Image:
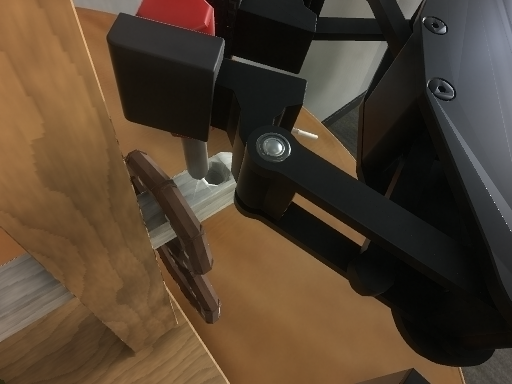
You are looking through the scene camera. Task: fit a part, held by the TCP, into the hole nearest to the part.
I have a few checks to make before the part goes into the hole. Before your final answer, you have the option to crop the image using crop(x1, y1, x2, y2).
crop(140, 110, 250, 220)
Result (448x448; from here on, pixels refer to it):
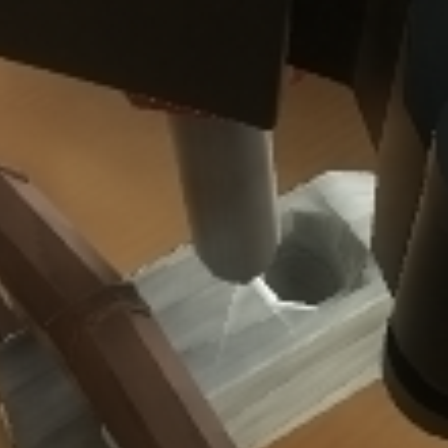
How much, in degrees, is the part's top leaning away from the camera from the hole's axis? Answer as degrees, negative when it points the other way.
-3
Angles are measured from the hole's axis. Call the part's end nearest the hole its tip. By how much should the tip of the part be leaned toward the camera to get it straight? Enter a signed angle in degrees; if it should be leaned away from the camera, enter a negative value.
3°
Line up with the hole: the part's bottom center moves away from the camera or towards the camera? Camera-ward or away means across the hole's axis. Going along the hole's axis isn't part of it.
Away
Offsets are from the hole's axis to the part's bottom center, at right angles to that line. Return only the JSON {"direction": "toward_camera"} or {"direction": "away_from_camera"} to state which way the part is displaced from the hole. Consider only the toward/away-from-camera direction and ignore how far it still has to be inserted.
{"direction": "toward_camera"}
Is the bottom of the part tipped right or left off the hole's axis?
Right
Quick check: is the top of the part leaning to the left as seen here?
Yes.
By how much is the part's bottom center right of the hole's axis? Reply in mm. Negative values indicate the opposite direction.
-4.9
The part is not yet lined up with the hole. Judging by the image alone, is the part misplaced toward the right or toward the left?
Toward the left
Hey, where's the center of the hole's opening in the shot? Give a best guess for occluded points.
x=304, y=259
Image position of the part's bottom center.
x=241, y=271
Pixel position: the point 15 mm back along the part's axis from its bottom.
x=224, y=154
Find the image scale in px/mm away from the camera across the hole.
10.2
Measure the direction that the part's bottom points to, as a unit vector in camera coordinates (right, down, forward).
[-0.06, 0.49, 0.87]
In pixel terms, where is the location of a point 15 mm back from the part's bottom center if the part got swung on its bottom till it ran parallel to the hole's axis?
x=236, y=144
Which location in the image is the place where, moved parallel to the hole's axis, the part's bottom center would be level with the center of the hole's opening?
x=242, y=293
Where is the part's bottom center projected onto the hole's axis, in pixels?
x=305, y=236
